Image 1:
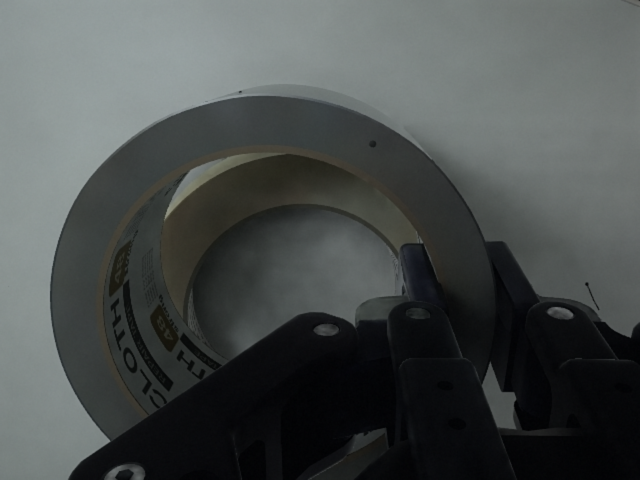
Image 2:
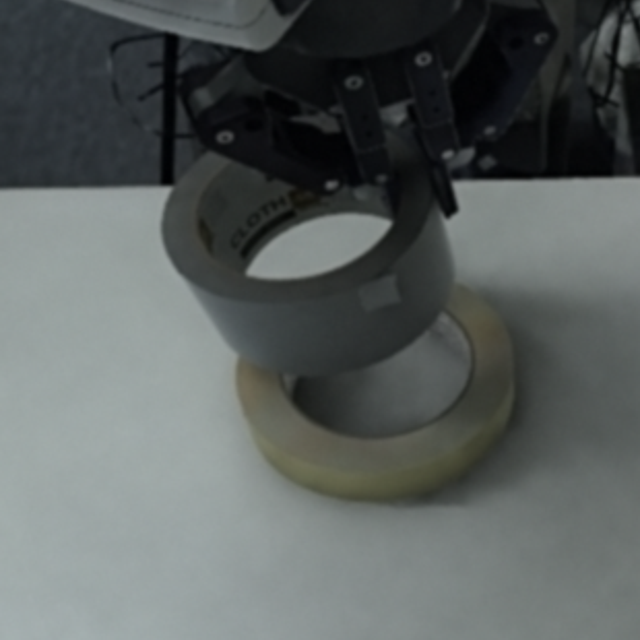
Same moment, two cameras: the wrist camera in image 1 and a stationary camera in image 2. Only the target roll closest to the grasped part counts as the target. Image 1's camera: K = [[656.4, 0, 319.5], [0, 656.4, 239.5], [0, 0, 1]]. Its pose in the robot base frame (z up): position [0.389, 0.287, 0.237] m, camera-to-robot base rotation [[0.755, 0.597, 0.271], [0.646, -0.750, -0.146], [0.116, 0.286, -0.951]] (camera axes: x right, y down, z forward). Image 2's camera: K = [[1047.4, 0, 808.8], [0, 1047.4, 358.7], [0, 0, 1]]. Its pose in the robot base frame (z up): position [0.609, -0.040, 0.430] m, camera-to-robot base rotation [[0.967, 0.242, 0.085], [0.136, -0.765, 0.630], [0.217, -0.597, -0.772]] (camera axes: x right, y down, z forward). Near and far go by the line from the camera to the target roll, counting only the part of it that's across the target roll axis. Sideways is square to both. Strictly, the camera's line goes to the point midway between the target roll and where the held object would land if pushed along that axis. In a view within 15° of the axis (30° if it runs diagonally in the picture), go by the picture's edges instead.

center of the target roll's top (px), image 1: (301, 317)

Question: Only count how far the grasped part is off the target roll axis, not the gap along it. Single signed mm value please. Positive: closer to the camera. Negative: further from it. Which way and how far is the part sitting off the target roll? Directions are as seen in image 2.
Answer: -28.8

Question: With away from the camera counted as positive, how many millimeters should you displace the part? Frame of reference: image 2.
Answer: -28.8 mm

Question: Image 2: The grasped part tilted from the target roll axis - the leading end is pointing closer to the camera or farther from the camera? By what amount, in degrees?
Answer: 0°
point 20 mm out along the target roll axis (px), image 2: (375, 334)
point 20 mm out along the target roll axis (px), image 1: (306, 341)
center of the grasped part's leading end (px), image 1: (288, 258)
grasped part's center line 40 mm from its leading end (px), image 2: (307, 218)
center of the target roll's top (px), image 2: (379, 362)
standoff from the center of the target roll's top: 26.2 mm
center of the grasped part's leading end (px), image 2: (335, 279)

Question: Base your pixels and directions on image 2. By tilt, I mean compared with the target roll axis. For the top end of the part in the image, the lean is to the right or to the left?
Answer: left
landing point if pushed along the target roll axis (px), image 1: (283, 234)
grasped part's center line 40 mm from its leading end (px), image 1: (275, 307)
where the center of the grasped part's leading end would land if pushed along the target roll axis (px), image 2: (343, 317)
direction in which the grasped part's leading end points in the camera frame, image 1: [0.03, -0.27, 0.96]
